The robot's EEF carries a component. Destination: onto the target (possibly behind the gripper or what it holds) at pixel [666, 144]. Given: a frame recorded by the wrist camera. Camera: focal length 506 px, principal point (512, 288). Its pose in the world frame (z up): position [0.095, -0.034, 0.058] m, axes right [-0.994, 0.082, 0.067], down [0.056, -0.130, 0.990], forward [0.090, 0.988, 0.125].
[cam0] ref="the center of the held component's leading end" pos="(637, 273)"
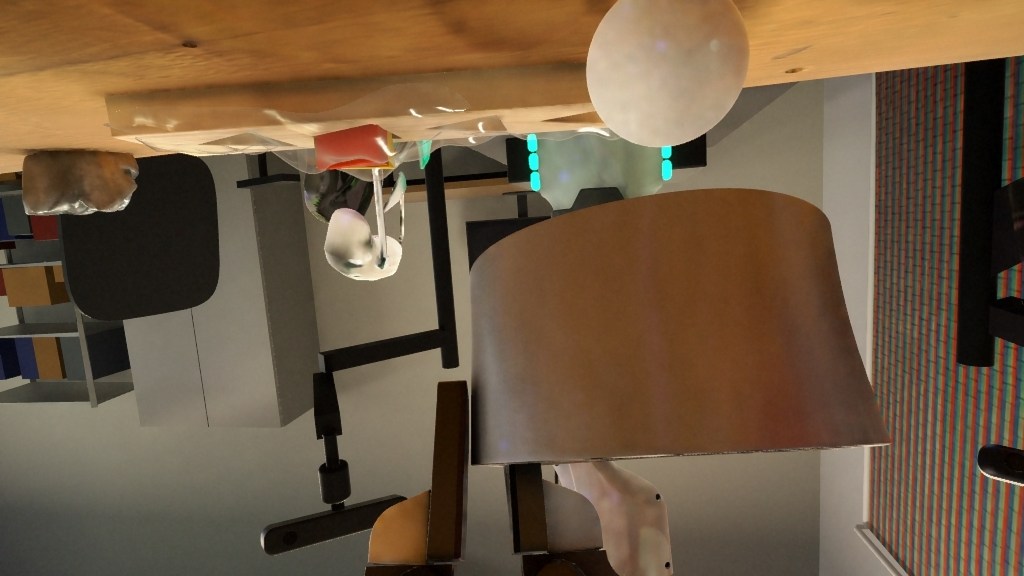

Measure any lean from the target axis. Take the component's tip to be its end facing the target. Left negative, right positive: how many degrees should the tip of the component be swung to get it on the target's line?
6°
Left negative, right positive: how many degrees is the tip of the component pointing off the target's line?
-6°
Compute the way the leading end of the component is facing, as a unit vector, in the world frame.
[0.03, 0.44, -0.90]
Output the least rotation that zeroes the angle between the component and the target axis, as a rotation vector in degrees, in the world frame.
[-26, 2, 0]
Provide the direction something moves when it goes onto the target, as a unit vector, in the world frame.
[0.00, 0.00, -1.00]
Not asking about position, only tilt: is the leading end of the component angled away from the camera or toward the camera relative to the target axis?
away
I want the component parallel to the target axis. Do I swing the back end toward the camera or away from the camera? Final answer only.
away
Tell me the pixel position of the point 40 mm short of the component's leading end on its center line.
(659, 423)
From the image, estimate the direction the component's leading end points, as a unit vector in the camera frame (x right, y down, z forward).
[-0.06, -0.94, 0.33]
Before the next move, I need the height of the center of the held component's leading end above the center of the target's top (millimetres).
34 mm
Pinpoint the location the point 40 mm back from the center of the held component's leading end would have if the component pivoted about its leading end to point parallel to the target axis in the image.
(642, 412)
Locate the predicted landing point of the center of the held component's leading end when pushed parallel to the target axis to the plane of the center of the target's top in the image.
(632, 147)
